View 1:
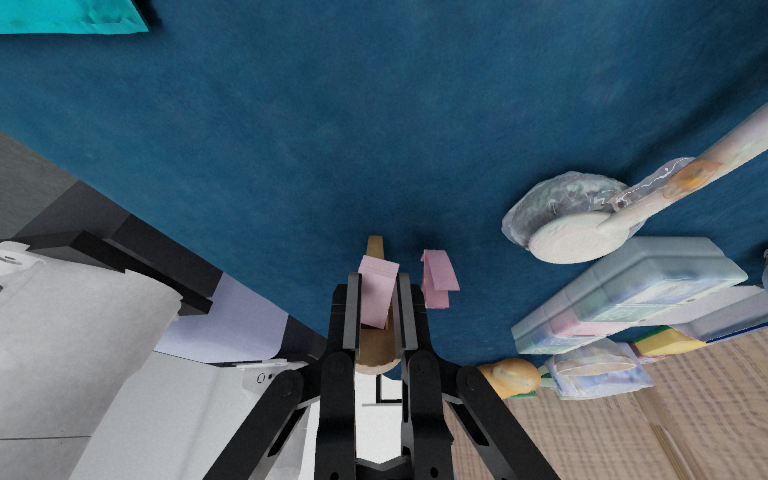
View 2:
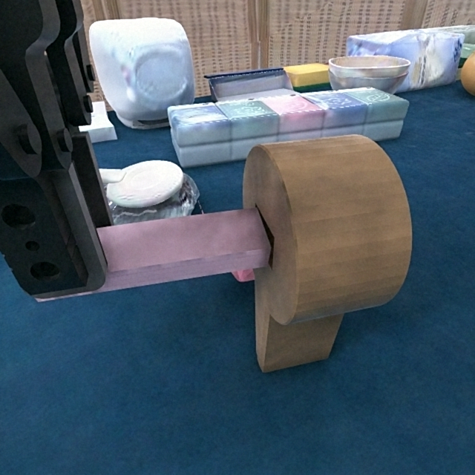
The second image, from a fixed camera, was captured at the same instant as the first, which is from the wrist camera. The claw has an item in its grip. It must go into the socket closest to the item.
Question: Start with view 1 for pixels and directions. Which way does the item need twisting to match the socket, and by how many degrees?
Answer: Counterclockwise, 14°

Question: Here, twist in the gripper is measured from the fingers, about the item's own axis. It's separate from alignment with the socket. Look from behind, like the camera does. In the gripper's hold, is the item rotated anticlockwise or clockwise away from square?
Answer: It's rotated clockwise by 16 degrees.

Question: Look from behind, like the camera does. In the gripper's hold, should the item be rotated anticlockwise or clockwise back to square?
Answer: It should be rotated anticlockwise by 16 degrees.

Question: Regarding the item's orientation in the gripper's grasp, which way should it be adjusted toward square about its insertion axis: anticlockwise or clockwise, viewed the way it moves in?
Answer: Anticlockwise
